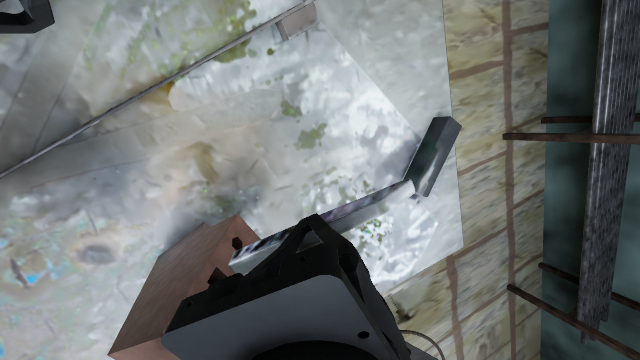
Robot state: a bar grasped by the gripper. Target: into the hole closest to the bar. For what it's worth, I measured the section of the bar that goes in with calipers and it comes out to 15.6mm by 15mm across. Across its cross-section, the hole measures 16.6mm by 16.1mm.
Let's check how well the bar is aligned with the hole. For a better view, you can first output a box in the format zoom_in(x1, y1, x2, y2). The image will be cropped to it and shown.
zoom_in(150, 190, 320, 360)
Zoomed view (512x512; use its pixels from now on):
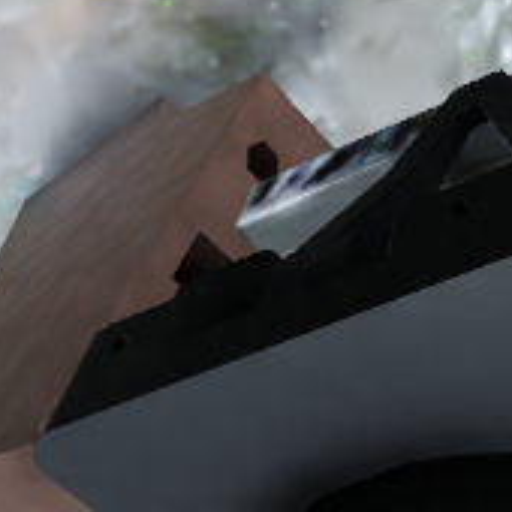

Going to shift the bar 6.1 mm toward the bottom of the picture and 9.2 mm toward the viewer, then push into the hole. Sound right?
Not yet. That move goes the wrong way. Tilt the bar's rear end 7.9° toward the viewer, pivoting on its leading end. Shift the bar 6.1 mm toward the bottom of the picture and 9.2 mm away from the viewer. Then slide it straight in.

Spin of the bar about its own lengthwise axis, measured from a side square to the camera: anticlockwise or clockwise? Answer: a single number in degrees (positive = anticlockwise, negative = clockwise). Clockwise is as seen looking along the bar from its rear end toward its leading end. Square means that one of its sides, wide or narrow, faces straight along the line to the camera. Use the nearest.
34.2
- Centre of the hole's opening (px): [205, 270]
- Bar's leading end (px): [258, 223]
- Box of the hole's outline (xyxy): [171, 229, 235, 312]
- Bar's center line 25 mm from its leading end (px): [339, 189]
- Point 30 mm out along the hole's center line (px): [283, 238]
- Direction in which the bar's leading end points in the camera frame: [-0.89, 0.42, 0.19]
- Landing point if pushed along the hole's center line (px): [173, 259]
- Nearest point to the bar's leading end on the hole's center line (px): [289, 236]
